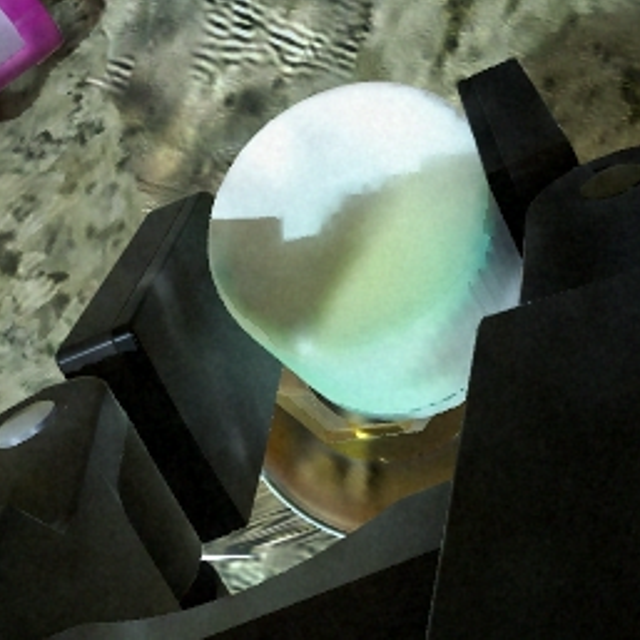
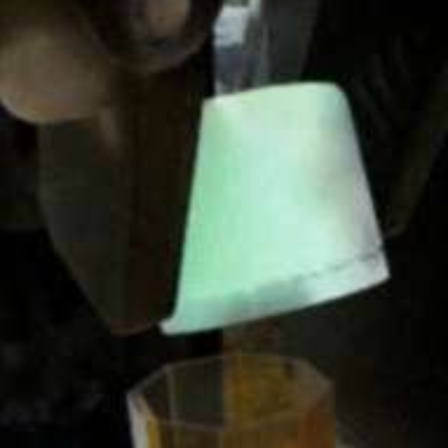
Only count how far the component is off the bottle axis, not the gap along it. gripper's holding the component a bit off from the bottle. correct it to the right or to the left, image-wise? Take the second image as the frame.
to the left
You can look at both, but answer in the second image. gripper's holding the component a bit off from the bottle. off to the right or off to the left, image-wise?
to the right
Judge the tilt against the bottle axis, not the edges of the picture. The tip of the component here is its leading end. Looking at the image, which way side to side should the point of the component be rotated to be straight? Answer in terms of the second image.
Left
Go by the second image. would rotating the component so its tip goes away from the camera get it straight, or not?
yes
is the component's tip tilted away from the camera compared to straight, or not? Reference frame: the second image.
no
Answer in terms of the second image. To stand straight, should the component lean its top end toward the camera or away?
toward
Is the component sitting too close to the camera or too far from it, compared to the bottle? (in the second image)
Too far
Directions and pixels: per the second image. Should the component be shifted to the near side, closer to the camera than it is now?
Yes
